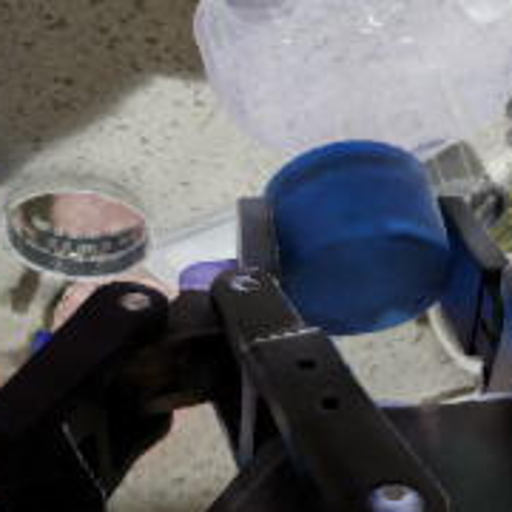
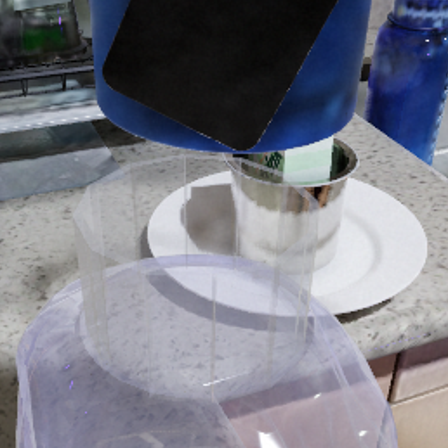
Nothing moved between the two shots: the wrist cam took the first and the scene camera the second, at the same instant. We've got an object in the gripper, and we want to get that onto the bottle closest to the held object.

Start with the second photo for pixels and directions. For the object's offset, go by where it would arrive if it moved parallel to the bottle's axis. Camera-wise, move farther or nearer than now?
Nearer
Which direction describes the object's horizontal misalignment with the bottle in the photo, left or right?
Right
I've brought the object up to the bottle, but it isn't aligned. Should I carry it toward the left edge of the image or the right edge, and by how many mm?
The left edge, 4.0 mm
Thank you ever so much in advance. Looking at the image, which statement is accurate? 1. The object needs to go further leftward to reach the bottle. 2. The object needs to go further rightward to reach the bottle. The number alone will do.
1
